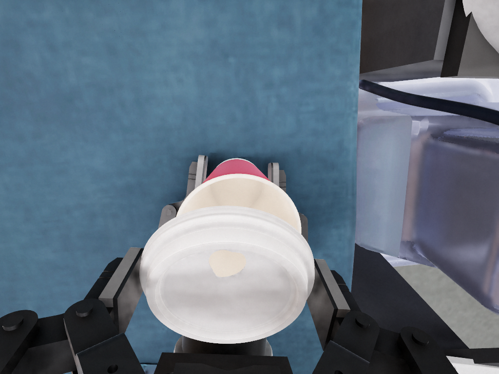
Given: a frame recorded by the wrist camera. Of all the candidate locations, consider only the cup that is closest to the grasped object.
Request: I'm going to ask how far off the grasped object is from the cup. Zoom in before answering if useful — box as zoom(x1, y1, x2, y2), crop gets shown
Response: zoom(70, 94, 350, 374)
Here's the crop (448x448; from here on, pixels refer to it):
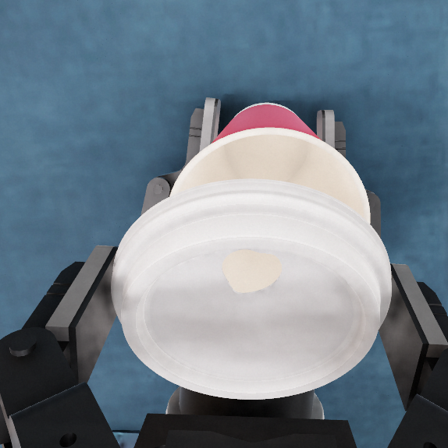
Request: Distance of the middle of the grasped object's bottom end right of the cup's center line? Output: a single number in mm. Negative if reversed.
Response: -5.1
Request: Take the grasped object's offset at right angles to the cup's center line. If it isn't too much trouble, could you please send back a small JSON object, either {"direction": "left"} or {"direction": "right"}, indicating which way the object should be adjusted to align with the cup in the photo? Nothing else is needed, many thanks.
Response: {"direction": "right"}
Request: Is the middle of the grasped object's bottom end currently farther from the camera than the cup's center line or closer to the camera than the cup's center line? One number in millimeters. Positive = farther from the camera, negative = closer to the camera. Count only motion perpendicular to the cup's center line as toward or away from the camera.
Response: 0.3
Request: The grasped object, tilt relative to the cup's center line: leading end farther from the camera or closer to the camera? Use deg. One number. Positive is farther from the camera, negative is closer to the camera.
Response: -15
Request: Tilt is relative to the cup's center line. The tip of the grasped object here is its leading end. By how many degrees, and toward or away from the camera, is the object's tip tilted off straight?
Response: 15 degrees, toward the camera.
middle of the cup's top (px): (269, 227)
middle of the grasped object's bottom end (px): (253, 288)
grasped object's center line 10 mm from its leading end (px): (252, 316)
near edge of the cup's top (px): (269, 127)
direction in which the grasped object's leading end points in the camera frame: [-0.03, -0.54, 0.84]
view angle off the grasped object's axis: 50 deg
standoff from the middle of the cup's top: 39.0 mm
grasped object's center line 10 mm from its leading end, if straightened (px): (253, 309)
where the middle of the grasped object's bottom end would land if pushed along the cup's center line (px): (255, 228)
